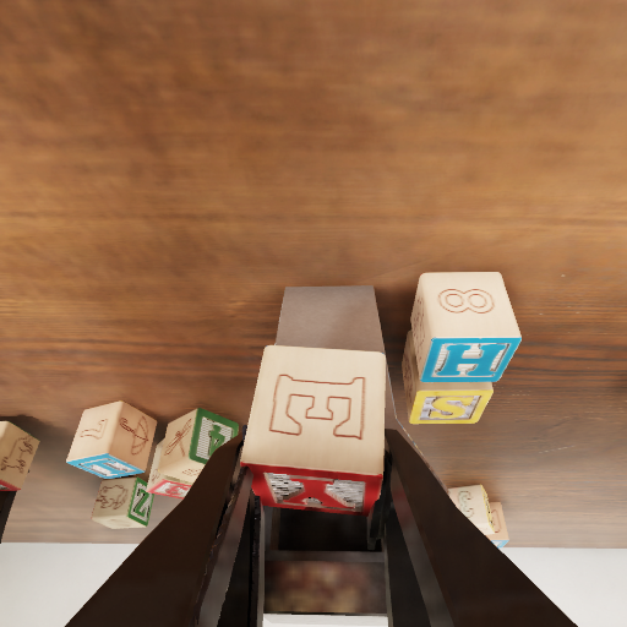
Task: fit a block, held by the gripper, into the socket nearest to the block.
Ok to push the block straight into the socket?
Not yet. Roll the block 5° counterclockwise, as seen from its back end. Move the block 1 mm right and 7 mm closer to the camera. Then push it straight in.
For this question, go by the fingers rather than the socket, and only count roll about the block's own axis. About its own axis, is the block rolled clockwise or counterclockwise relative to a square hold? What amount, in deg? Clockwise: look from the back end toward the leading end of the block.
5° clockwise
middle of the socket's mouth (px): (328, 490)
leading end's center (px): (322, 454)
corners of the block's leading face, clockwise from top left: (278, 401), (379, 408), (376, 518), (259, 506)
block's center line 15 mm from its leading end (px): (320, 431)
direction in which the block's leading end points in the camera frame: [0.06, 0.62, 0.78]
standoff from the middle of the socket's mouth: 10 mm
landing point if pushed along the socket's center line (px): (324, 467)
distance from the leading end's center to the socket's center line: 7 mm
